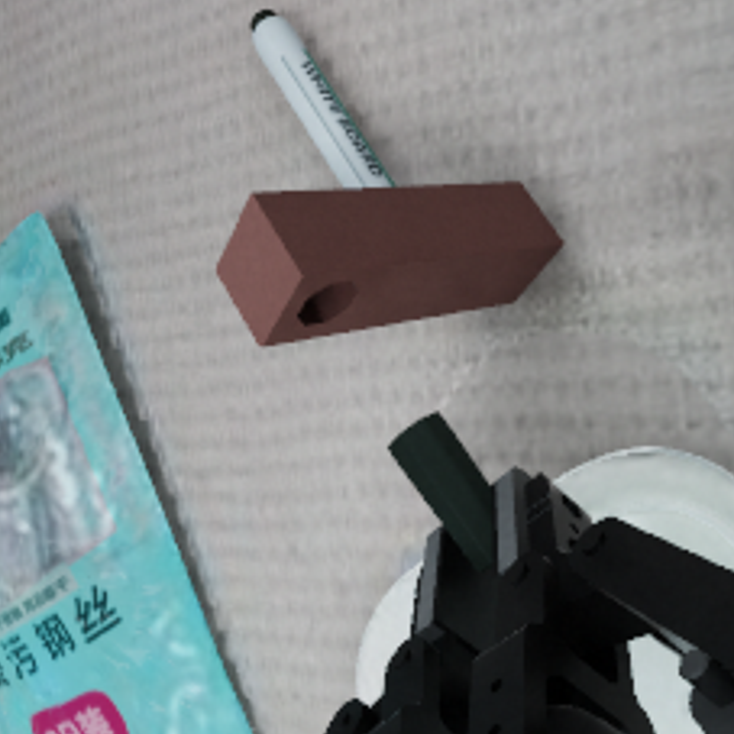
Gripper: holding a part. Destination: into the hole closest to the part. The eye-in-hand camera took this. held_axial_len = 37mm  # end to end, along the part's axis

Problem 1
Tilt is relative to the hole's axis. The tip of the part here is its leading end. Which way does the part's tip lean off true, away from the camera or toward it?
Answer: Toward
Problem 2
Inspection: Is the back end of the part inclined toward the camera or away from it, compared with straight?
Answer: The back end is inclined 5° away from the camera.
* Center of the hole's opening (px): (328, 303)
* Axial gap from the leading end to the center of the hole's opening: 40 mm
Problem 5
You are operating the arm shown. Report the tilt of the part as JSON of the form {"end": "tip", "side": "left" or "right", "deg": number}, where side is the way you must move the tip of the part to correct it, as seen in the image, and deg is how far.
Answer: {"end": "tip", "side": "right", "deg": 4}
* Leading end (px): (413, 430)
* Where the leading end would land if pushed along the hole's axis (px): (332, 299)
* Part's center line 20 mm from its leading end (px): (462, 498)
